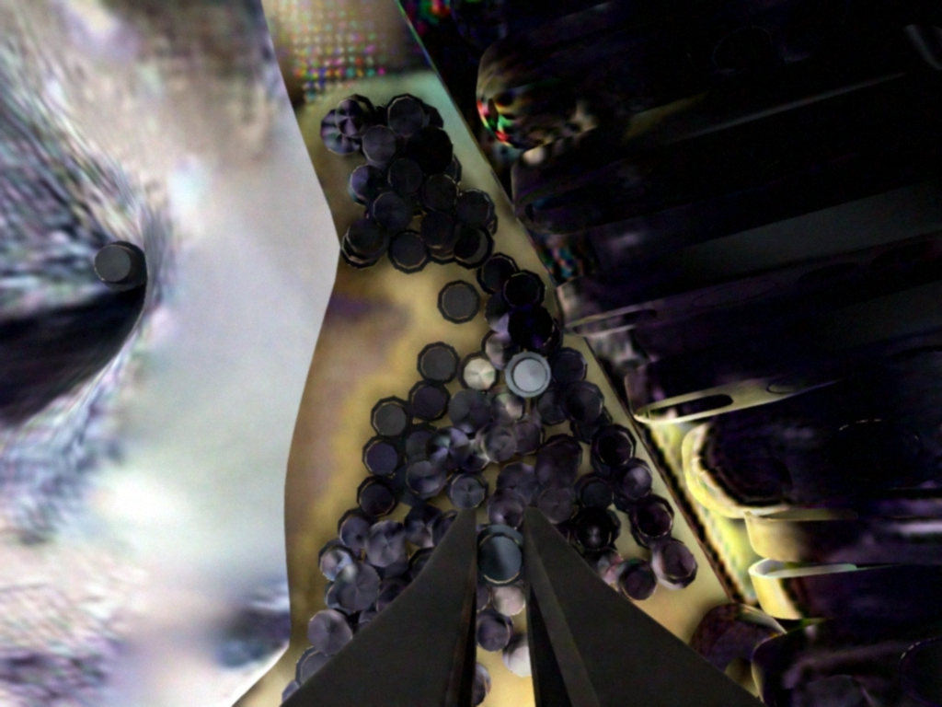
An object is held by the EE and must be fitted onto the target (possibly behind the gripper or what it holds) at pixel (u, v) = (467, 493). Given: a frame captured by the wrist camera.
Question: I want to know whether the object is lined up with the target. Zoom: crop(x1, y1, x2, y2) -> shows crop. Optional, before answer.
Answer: crop(400, 460, 570, 630)
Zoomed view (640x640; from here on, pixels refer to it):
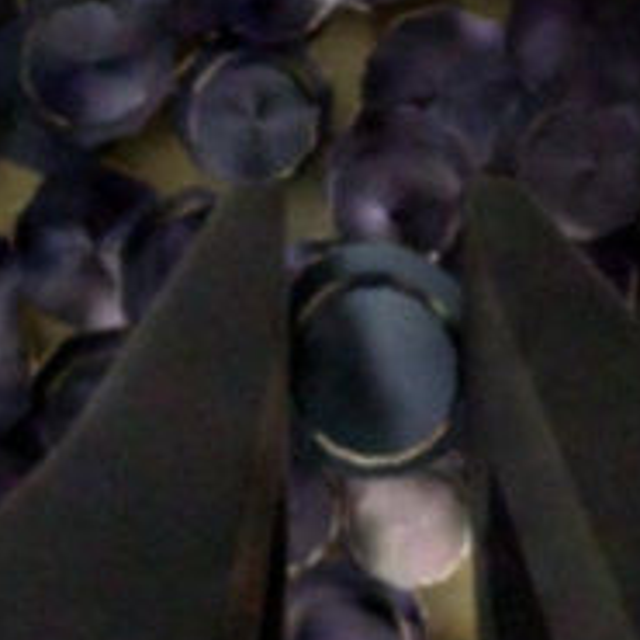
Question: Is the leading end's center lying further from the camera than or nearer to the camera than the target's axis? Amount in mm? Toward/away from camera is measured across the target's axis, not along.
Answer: 4.1 mm further
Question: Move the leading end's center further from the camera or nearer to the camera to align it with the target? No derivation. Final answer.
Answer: nearer
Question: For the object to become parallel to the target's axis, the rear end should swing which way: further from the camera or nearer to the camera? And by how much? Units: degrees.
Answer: 13° further
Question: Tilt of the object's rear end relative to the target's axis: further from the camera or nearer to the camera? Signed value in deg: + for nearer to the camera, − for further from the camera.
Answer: 13
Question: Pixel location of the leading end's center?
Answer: (373, 355)
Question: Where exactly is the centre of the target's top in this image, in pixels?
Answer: (254, 123)
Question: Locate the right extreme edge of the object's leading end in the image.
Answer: (482, 337)
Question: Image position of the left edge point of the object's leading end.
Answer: (263, 374)
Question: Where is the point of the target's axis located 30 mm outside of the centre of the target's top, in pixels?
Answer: (268, 270)
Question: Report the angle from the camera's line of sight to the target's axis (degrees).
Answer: 17
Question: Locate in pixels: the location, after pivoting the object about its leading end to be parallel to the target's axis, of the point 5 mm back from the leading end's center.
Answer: (380, 392)
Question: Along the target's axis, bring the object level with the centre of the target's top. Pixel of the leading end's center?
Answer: (331, 164)
